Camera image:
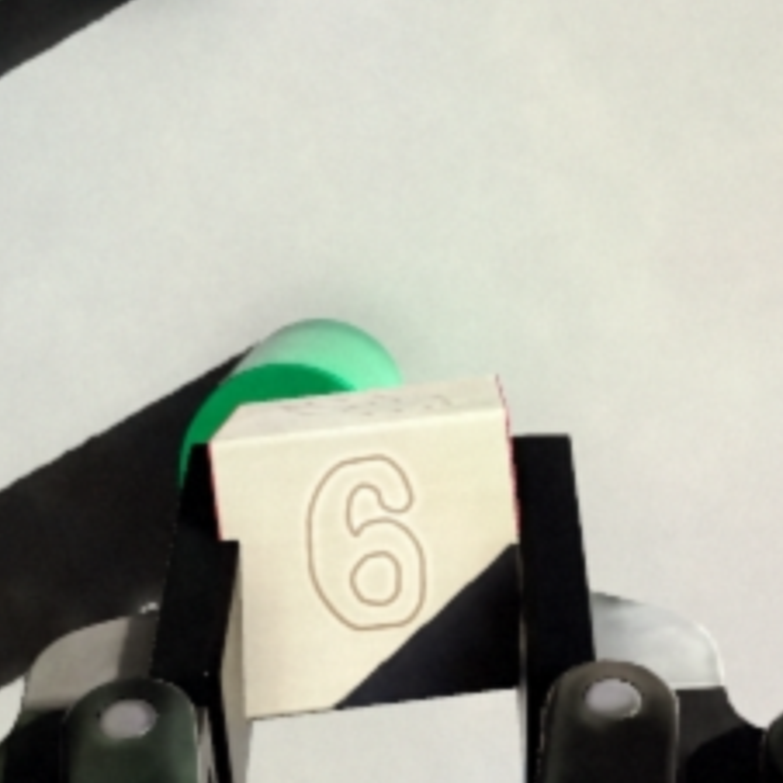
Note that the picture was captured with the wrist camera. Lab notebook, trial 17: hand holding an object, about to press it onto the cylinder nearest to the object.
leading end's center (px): (382, 511)
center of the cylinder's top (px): (284, 474)
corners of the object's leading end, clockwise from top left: (236, 403), (497, 373), (524, 616), (268, 647)
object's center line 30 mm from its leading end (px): (373, 568)
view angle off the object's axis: 11°
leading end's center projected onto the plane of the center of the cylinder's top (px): (389, 473)
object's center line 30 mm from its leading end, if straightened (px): (369, 576)
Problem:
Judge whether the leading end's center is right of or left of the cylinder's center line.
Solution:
right
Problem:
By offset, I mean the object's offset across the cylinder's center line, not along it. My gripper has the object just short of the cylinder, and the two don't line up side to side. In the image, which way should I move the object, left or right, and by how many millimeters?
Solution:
Left, 13.6 mm
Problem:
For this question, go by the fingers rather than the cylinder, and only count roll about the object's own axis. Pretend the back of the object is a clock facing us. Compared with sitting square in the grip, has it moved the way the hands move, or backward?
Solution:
It has moved backward, 5°.
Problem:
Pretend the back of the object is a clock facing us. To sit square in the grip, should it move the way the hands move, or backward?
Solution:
It should move the way the hands move, 5°.
